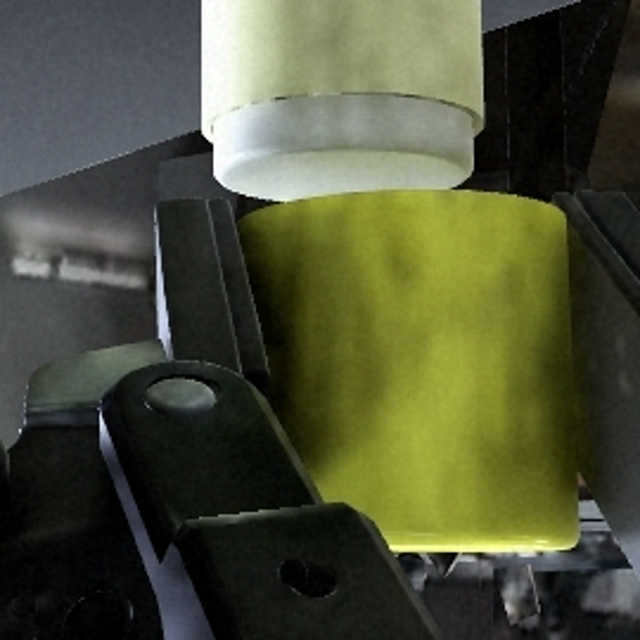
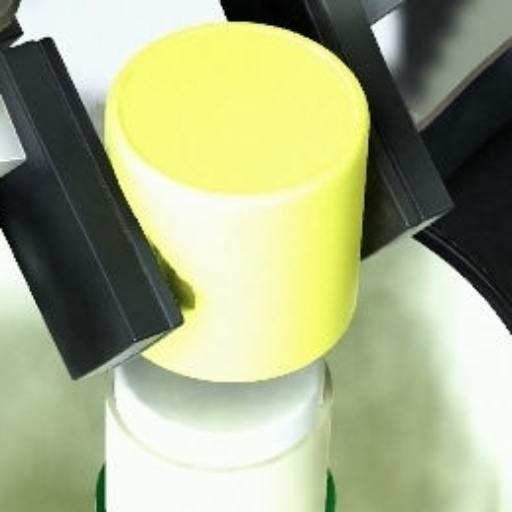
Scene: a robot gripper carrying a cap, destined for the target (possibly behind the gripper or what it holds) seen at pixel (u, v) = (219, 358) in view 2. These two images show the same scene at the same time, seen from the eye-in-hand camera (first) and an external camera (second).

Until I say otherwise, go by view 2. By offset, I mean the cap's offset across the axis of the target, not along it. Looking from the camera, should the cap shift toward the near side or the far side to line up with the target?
Near side
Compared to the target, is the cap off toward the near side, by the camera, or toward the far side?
Toward the far side, 6.5 mm.
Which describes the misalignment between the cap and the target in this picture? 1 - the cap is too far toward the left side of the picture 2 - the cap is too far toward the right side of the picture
2
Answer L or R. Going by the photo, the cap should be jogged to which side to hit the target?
L
